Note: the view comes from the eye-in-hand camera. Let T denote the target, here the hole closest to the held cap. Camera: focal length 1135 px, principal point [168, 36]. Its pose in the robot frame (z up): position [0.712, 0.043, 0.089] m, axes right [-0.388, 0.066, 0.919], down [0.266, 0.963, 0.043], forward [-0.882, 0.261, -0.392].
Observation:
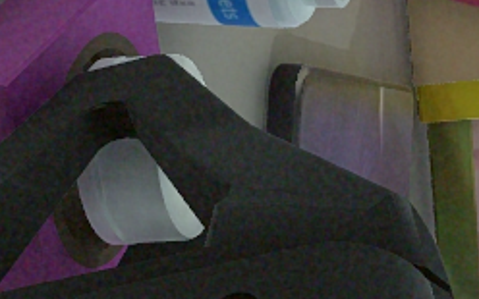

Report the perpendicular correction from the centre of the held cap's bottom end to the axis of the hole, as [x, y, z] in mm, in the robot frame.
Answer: [-2.0, 0.7, 0.0]
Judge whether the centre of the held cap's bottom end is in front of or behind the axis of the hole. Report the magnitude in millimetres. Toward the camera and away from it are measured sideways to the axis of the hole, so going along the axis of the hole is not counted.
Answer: in front, 2 mm
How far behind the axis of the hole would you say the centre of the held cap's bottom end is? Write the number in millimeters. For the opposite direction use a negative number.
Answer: -2
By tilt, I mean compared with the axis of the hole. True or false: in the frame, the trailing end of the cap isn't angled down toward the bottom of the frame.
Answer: True
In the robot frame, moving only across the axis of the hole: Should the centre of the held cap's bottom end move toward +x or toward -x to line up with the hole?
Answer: -x
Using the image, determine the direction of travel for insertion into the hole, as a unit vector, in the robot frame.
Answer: [0.00, 0.00, -1.00]
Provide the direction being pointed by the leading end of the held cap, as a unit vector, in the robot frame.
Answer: [0.08, 0.11, -0.99]
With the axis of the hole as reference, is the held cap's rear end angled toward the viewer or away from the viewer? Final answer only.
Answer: away
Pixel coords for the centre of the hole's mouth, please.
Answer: [106, 149]
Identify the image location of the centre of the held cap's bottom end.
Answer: [113, 150]
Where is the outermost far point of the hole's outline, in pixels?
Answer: [146, 152]
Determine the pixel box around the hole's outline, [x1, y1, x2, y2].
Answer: [57, 47, 147, 251]
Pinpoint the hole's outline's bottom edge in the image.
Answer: [96, 251]
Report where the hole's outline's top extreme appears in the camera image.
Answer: [115, 48]
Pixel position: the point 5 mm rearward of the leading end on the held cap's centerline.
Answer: [144, 148]
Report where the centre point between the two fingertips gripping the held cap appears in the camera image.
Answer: [154, 154]
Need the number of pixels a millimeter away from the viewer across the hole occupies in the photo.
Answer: 2.9
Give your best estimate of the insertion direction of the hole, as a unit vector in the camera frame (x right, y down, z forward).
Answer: [-0.92, -0.04, 0.39]
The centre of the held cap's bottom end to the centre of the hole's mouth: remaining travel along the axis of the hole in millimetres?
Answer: 2 mm
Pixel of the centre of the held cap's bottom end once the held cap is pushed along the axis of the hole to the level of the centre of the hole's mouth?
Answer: [99, 149]
